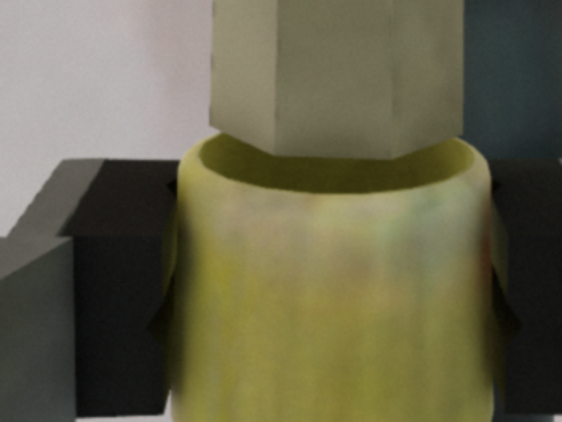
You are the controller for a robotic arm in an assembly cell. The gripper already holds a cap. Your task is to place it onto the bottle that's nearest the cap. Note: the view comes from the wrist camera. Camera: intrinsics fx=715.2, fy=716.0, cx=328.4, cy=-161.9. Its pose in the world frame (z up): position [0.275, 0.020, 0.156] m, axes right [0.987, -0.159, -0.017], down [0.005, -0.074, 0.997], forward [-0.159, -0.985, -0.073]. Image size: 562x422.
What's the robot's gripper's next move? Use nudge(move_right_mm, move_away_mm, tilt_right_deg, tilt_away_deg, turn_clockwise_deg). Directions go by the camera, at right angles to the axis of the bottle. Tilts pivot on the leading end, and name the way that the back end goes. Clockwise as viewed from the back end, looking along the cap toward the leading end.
nudge(0.3, 0.1, 0, 5, 0)
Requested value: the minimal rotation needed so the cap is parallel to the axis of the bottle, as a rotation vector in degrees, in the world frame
[5, -1, 0]
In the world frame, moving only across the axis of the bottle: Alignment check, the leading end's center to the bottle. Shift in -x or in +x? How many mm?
+x, 0.3 mm
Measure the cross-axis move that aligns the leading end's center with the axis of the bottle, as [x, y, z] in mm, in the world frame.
[0.3, -0.2, 0.0]
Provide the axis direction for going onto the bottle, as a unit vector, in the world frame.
[0.00, 0.00, -1.00]
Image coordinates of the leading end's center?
(334, 149)
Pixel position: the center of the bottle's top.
(337, 114)
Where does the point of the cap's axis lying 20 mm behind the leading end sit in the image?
(332, 347)
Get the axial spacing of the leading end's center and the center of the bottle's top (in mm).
3.8 mm
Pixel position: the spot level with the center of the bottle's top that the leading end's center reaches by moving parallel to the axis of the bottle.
(334, 114)
